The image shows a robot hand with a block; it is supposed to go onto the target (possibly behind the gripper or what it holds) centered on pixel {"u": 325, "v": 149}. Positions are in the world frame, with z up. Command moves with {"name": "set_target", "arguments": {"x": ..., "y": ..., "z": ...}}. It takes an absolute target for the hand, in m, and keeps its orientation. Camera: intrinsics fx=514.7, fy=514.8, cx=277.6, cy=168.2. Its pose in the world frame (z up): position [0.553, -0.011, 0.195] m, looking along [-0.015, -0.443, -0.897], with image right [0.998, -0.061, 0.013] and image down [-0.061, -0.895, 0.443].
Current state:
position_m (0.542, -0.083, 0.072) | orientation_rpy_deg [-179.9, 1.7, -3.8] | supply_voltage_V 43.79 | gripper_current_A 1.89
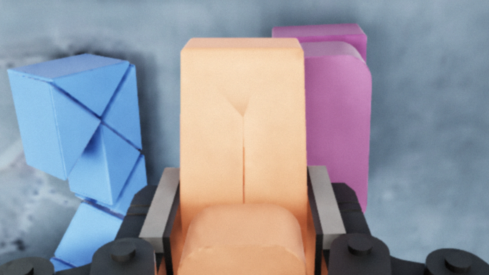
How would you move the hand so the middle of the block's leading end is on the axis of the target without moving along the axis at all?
{"name": "set_target", "arguments": {"x": 0.567, "y": -0.089, "z": 0.072}}

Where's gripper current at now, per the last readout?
1.89 A
